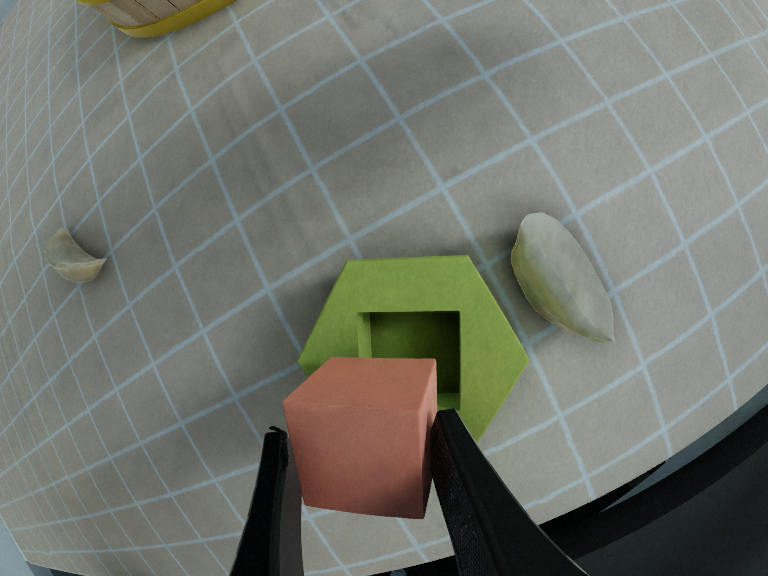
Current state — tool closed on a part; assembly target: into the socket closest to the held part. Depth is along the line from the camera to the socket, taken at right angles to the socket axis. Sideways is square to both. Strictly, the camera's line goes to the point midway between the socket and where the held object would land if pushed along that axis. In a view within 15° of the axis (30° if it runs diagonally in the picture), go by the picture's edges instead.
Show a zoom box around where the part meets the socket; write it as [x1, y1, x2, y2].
[260, 240, 560, 540]
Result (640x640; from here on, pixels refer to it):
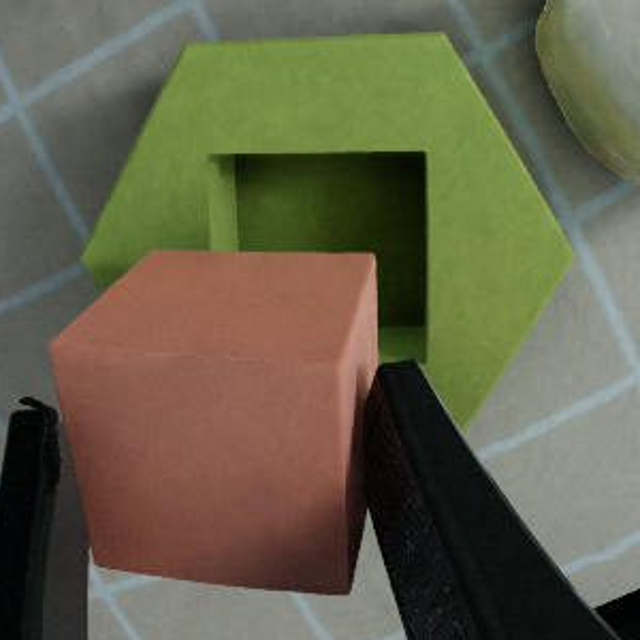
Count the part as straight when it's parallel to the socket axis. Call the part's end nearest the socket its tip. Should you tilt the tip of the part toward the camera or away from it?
away
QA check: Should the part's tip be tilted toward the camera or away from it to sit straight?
The tip should be tilted 8° away from the camera.
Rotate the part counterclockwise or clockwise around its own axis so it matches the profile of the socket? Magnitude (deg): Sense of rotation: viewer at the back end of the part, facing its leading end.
Clockwise, 1°
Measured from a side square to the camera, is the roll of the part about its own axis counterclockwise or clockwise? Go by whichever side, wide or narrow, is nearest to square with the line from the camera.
Counterclockwise
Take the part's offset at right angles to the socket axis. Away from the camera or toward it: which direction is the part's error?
Away from the camera.
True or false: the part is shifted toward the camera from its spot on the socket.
False
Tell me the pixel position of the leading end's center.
(267, 354)
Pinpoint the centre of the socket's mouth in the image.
(318, 262)
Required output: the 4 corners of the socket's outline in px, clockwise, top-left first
(206, 154), (427, 149), (427, 365), (216, 363)
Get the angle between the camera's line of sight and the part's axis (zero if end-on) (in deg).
30°
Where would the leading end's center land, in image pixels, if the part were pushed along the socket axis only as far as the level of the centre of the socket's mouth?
(277, 336)
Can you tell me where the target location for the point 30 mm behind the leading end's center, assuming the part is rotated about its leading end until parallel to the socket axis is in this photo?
(224, 435)
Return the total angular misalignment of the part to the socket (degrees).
8°
